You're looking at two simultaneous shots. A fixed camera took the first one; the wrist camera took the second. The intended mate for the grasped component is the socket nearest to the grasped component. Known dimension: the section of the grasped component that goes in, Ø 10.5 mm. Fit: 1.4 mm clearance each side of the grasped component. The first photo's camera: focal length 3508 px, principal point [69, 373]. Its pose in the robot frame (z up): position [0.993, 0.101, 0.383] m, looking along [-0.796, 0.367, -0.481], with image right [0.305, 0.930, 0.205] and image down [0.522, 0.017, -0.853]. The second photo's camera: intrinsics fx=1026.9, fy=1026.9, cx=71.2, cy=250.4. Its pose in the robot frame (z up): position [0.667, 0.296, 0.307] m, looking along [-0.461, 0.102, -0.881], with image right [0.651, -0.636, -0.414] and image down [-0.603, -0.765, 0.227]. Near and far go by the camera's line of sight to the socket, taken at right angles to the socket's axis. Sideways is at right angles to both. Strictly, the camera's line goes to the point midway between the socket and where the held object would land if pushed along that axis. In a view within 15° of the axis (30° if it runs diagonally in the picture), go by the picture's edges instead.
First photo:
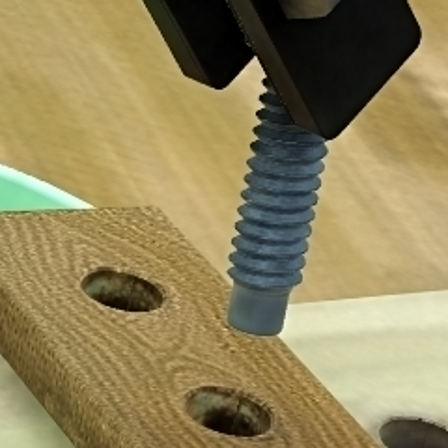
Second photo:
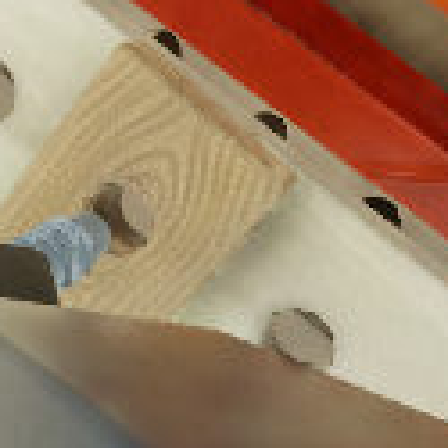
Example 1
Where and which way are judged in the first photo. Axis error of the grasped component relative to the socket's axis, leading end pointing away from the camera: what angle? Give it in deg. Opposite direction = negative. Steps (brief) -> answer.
If it were straight, the grasped component would be seen about 63° from end-on
It's seen about 72° from end-on
Its tail end leans 72 - 63 = 9° farther from the camera, so its leading end points closer to the camera
Answer: -9
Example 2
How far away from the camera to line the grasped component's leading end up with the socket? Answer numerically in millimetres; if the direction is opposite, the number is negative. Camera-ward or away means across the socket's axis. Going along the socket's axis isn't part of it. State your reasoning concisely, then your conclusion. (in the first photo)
The first photo: leading end at [253, 327], socket at [228, 411]
The second photo: leading end at [92, 233], socket at [117, 219]
Let g be the gap along the axis, d the offset away from the first photo's camera, and s the offset to the right in the first photo
s ≈ 0.4 mm
In the first photo it looks 12.8 mm out along the axis: 0.88 g + 0.48 d = 12.8
In the second photo it looks 5.0 mm out along the axis: 0.42 g + 0.88 d - 0.23 s = 5.0
Solving: g = 15.4 mm, d = -1.6 mm
Answer: +1.6
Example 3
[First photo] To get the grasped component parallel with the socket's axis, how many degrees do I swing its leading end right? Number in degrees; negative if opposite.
-4
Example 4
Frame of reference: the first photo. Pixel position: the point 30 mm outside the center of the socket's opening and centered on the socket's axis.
[275, 235]
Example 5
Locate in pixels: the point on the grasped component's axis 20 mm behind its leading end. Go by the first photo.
[279, 198]
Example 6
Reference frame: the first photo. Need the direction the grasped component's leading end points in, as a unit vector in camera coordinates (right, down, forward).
[-0.17, 0.93, 0.33]
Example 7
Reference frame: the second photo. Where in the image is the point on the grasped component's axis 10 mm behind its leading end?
[60, 251]
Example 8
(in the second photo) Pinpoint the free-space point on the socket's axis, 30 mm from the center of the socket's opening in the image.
[48, 256]
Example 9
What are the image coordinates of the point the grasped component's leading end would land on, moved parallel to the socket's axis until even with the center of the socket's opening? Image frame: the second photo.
[124, 216]
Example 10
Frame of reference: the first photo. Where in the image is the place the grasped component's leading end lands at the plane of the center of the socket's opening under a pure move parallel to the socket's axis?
[229, 417]
